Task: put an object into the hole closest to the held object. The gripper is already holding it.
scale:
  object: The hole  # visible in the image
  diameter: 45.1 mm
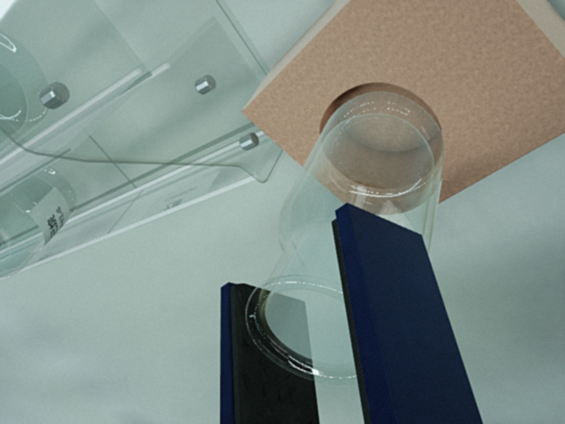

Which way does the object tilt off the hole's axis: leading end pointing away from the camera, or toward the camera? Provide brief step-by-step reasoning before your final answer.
Leading end at [382, 147]
50 mm back along its center line: [351, 232]
If it were straight, that would be at [355, 241]
The difference has a component of 7.4 px toward the camera
At about 2.45 px/mm, that's 7.4 / 2.45 = 3.0 mm
Its rear end leans asin(3.0 / 50) = 3° that way, so its leading end points away from the camera
=> Away
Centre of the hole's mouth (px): [379, 139]
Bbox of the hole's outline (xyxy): [319, 82, 442, 188]
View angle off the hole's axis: 34°
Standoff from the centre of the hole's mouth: 4.4 mm
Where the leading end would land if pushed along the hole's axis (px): [384, 140]
